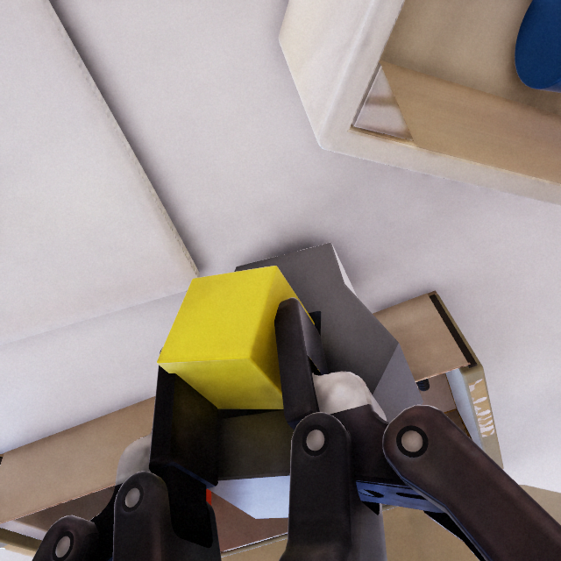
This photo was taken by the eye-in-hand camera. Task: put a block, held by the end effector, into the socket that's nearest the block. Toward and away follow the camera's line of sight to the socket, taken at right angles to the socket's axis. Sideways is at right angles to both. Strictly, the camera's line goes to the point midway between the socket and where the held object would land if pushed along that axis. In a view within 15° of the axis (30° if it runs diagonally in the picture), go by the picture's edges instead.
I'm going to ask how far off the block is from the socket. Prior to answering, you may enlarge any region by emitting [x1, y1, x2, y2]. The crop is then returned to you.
[170, 270, 370, 470]
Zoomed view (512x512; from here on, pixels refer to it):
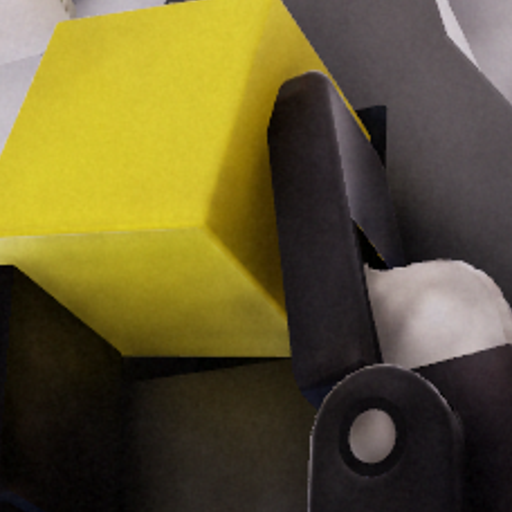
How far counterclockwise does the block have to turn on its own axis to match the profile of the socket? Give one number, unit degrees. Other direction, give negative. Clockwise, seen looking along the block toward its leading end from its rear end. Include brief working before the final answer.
Across its leading end, its midline runs from (210, 361) to (269, 142)
Matched to the socket, that would run from (229, 360) to (252, 145)
So it's rolled about 9° clockwise
Final answer: +9
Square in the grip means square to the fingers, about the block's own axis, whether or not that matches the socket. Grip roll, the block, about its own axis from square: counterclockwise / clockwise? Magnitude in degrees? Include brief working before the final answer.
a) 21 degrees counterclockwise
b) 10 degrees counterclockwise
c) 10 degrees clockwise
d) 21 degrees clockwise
Across its leading end, its midline runs from (210, 361) to (269, 142)
Square in the fingers, that would run from (252, 354) to (232, 151)
So it's rolled about 21° clockwise
Final answer: d
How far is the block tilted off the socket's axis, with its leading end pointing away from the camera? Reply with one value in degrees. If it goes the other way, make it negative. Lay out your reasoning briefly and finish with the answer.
If it were straight, the block would be seen about 40° from end-on
It's seen about 41° from end-on
Its rear end leans 41 - 40 = 1° away from the camera, so its leading end points towards the camera
Final answer: -1
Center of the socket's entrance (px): (258, 238)
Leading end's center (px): (241, 245)
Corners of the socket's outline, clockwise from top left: (159, 150), (386, 104), (383, 349), (120, 383)
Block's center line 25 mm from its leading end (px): (141, 130)
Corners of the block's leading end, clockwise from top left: (174, 149), (372, 136), (325, 364), (106, 357)
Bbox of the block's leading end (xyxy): [106, 136, 372, 364]
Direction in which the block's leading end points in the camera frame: [0.42, 0.62, 0.66]
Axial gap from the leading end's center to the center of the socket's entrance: 1.0 mm
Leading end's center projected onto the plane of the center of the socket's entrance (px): (245, 248)
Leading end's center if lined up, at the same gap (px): (255, 234)
